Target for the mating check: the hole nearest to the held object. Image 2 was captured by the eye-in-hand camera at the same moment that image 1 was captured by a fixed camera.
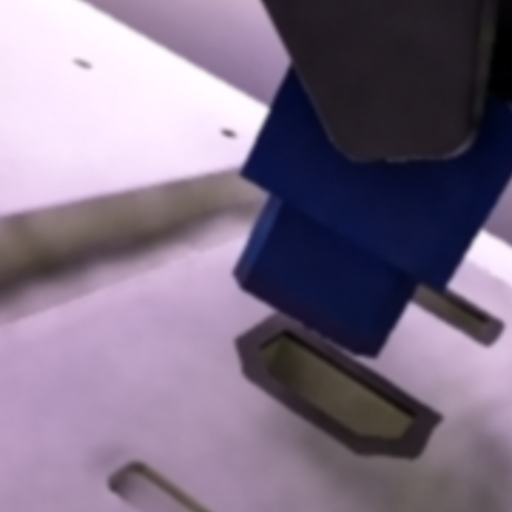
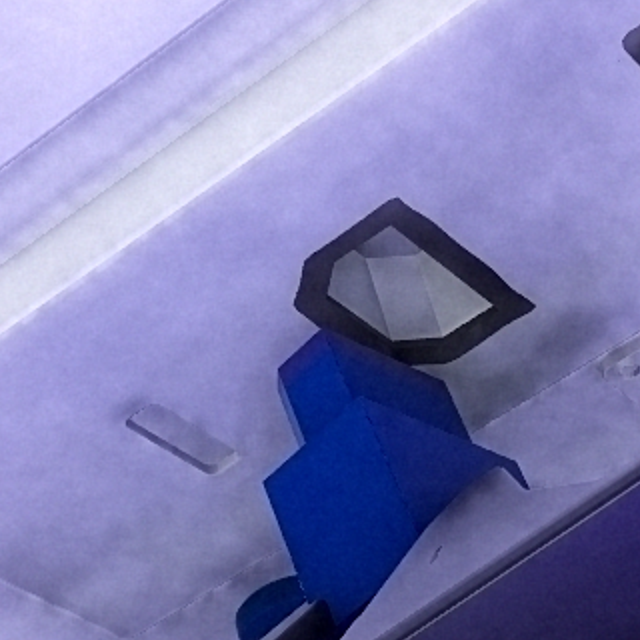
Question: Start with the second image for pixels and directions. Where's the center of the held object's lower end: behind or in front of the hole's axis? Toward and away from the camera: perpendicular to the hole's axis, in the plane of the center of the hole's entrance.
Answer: In front
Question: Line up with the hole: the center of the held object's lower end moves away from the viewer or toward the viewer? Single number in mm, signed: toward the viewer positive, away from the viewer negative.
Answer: -2
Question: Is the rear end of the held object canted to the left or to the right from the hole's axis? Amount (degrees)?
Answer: 5.1° right
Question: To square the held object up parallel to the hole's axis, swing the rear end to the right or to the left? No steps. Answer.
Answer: Left
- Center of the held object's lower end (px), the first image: [309, 310]
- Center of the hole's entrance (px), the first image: [334, 386]
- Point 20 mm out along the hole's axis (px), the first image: [411, 232]
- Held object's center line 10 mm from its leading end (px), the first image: [354, 225]
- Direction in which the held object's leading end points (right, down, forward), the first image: [-0.46, 0.83, 0.33]
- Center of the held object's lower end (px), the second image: [354, 382]
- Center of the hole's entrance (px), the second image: [405, 297]
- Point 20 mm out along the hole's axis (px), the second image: [462, 469]
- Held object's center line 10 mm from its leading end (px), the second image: [391, 468]
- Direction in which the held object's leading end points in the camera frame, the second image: [-0.26, -0.71, 0.66]
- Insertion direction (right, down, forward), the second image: [-0.18, -0.74, 0.65]
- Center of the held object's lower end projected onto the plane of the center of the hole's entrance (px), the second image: [331, 305]
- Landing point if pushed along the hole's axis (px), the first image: [276, 381]
